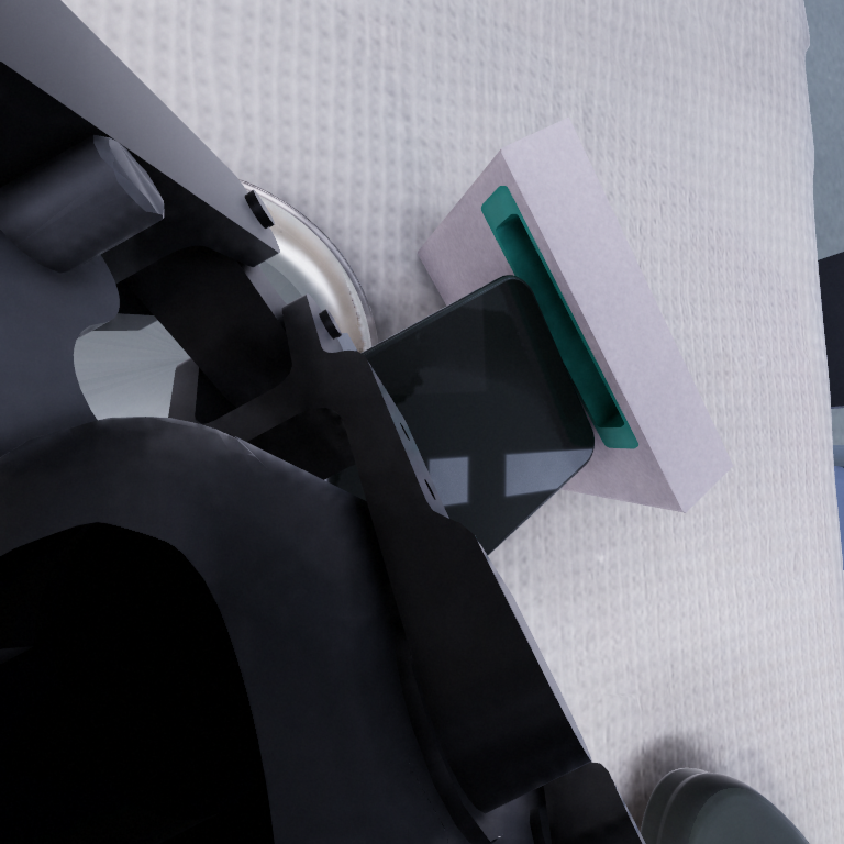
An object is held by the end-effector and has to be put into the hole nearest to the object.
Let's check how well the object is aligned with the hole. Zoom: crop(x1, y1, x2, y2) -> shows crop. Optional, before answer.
crop(310, 190, 750, 630)
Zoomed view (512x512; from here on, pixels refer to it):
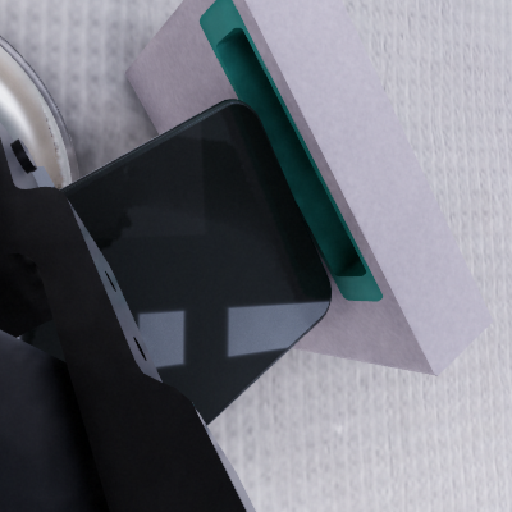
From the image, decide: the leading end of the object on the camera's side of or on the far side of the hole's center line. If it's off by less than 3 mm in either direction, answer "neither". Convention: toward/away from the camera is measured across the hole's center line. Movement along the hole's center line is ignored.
Far side
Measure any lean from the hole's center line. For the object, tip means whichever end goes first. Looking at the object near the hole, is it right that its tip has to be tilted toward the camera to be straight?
Yes
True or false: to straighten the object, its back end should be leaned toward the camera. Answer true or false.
false
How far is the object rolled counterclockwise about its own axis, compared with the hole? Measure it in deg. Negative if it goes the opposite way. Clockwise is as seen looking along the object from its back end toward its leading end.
-4.7
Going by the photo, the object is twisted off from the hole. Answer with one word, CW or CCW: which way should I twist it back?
CCW
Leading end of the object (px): [290, 202]
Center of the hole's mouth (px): [291, 161]
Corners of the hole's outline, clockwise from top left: [214, 46], [239, 23], [369, 276], [335, 276]
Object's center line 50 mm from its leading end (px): [175, 285]
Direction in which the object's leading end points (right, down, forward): [0.76, -0.51, 0.40]
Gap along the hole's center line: 1.3 mm
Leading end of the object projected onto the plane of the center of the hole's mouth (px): [292, 200]
